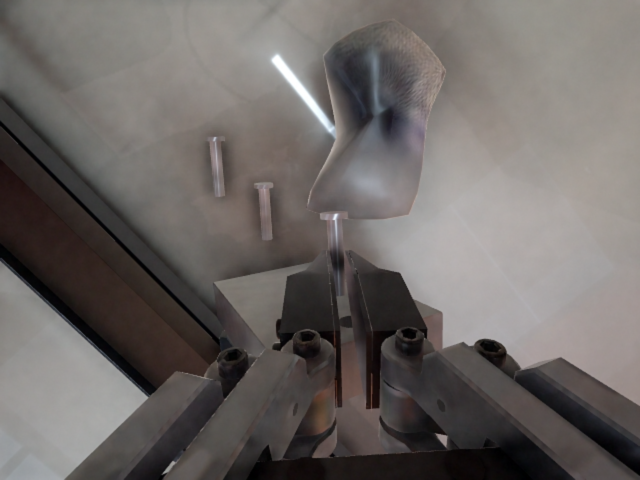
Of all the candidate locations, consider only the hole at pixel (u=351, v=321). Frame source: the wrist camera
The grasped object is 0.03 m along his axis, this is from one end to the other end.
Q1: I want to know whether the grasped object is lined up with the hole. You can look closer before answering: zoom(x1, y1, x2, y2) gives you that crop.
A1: zoom(280, 220, 420, 360)
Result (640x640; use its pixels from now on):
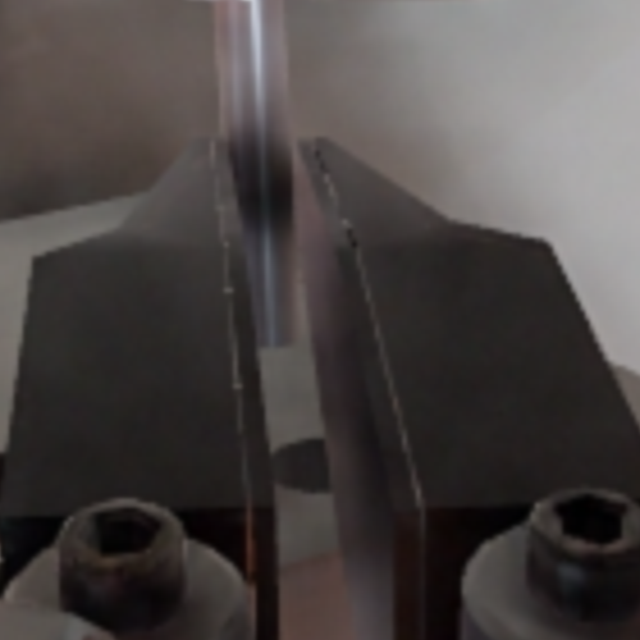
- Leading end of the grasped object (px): (269, 337)
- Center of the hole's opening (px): (327, 464)
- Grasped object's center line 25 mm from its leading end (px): (250, 29)
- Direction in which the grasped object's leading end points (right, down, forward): [0.07, 0.98, 0.16]
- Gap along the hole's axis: 6.7 mm
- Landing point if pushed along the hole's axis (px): (274, 416)
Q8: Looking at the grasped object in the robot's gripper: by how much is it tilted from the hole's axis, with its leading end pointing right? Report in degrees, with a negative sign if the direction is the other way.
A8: 0
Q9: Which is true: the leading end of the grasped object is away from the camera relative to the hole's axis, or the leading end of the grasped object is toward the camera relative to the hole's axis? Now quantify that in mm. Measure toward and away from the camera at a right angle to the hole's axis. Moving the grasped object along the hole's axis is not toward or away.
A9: Away, 9.5 mm
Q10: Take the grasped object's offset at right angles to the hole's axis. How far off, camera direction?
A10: 9.5 mm too far from the camera.
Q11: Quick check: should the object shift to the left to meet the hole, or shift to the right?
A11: It should shift to the right.
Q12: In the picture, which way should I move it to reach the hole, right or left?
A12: right
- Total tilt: 3 degrees
